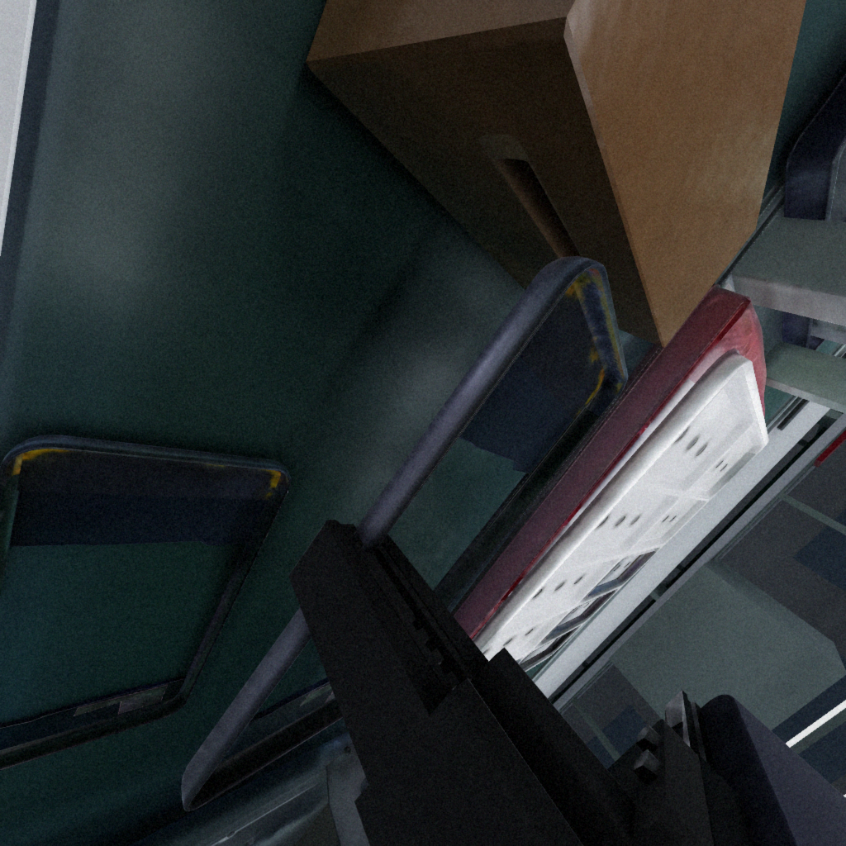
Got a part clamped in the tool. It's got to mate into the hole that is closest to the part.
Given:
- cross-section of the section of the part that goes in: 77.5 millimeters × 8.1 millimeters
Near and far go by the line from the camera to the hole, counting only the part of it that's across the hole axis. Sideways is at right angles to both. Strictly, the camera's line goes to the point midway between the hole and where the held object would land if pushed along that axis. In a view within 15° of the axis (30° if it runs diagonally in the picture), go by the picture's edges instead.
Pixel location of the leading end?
(608, 330)
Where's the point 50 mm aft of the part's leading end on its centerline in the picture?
(496, 474)
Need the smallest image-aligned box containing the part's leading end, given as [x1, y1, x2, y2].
[568, 244, 630, 378]
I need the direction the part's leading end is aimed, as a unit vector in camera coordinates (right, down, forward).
[0.57, -0.81, -0.17]
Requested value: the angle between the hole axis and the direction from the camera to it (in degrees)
74°
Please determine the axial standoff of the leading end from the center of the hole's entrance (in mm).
10.8 mm
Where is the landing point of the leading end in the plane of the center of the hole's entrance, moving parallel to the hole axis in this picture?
(634, 292)
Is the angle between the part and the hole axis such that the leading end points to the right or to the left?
right
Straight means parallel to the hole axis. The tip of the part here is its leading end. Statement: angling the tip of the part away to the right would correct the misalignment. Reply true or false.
false
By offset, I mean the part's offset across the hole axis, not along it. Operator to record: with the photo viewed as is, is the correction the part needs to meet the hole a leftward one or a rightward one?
Leftward
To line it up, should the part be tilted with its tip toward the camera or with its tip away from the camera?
Tilt it 7° with its tip toward the camera.
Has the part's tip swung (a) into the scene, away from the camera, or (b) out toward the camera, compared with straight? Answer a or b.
a
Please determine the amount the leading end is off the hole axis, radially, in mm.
18.2 mm
